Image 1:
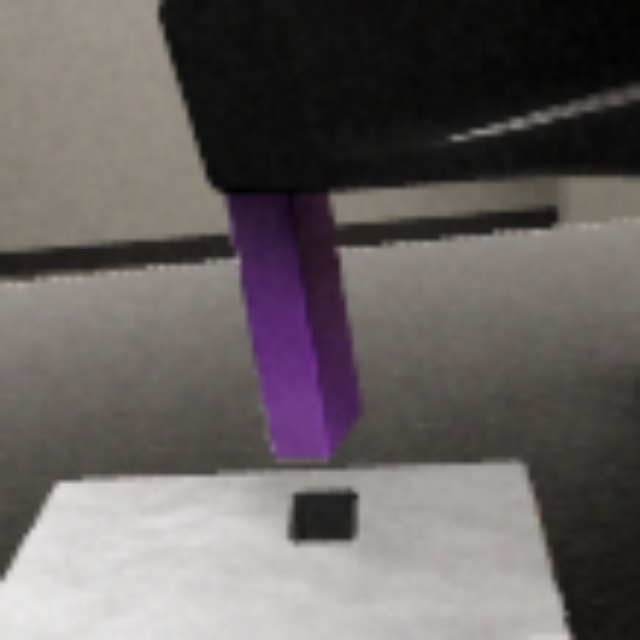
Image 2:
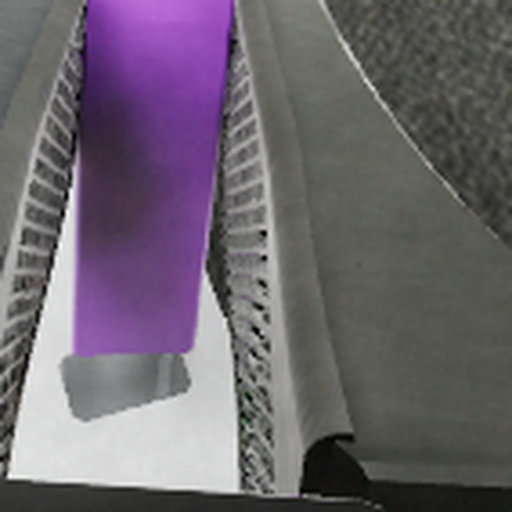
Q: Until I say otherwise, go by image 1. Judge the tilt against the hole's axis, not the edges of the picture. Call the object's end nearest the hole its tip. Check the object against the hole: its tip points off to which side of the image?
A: Right

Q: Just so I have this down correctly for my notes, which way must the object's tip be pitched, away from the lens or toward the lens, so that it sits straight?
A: Away

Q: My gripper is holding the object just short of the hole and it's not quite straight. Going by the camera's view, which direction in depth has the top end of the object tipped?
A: Away from the camera

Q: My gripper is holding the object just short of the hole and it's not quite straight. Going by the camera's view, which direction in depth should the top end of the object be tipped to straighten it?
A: Toward the camera

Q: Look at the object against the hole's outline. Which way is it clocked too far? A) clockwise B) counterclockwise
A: A

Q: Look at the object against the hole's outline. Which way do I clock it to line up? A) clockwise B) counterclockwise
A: B

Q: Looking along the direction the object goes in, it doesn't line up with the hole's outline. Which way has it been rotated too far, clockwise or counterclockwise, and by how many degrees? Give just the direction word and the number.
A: clockwise 15

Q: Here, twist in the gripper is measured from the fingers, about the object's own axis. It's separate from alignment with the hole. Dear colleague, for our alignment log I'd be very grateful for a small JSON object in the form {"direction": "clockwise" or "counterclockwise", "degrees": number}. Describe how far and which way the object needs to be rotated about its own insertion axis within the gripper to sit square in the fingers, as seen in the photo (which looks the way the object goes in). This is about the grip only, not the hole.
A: {"direction": "clockwise", "degrees": 6}

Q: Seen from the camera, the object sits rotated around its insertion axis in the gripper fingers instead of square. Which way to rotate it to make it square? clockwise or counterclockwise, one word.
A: clockwise

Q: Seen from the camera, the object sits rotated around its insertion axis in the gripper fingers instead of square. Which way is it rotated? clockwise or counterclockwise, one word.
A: counterclockwise
